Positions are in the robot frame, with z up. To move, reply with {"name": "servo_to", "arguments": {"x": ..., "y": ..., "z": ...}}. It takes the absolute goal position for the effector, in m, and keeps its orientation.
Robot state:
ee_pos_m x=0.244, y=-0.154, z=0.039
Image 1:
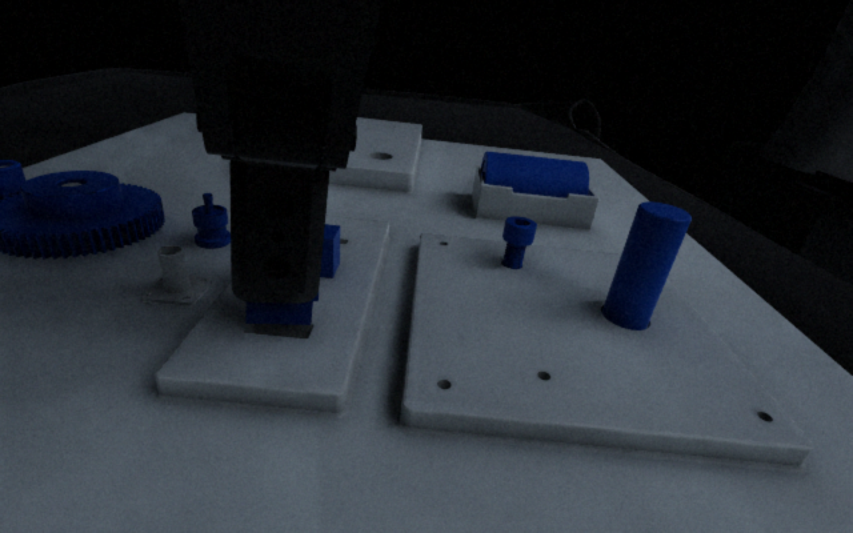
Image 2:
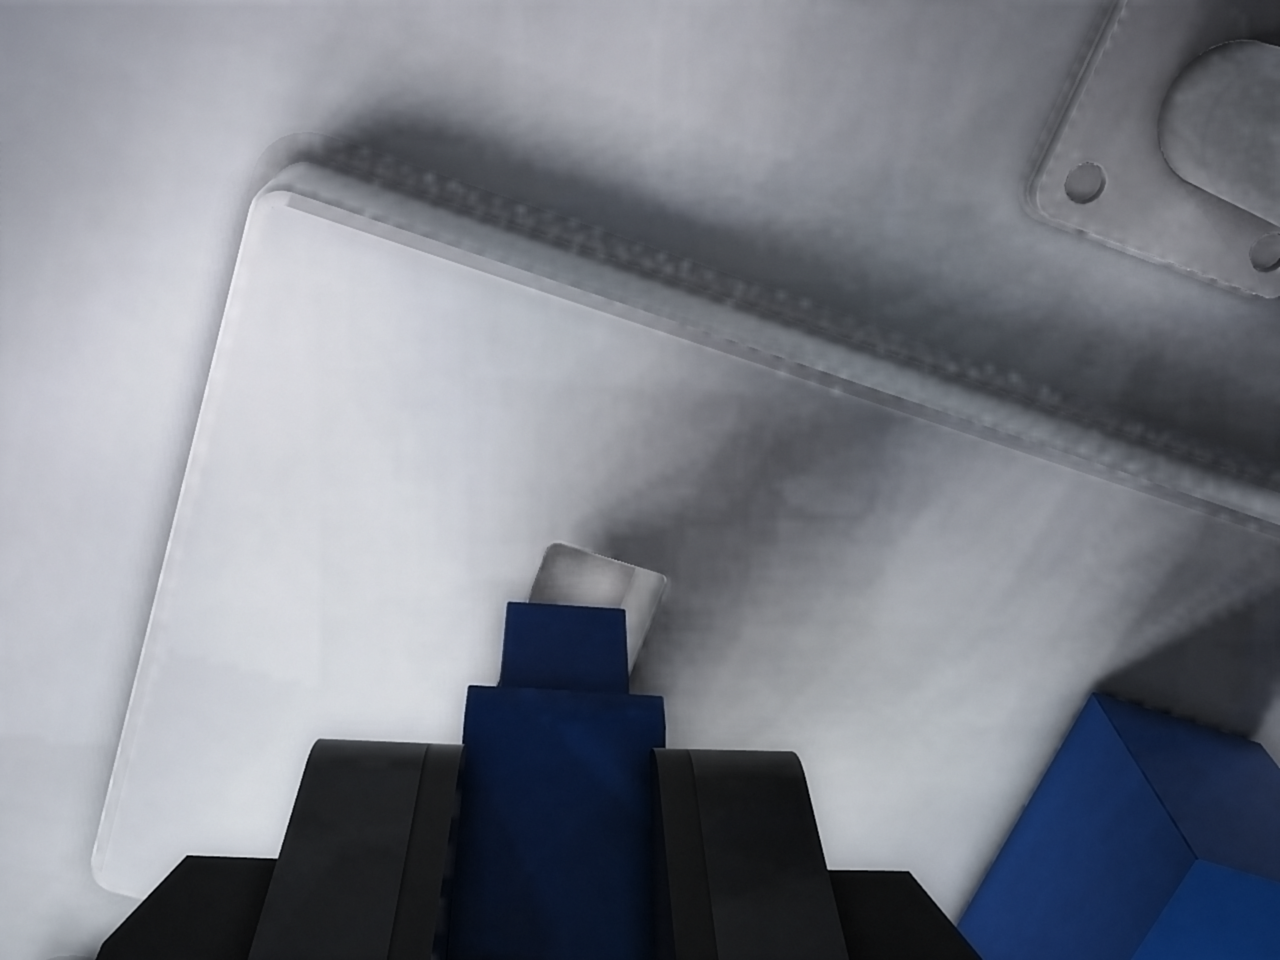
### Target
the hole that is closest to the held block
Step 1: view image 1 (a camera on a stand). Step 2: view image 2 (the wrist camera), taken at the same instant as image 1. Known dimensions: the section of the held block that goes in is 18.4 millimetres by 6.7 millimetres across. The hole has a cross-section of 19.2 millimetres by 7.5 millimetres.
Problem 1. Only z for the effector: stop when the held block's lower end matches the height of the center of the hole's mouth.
{"name": "servo_to", "arguments": {"x": 0.244, "y": -0.154, "z": 0.035}}
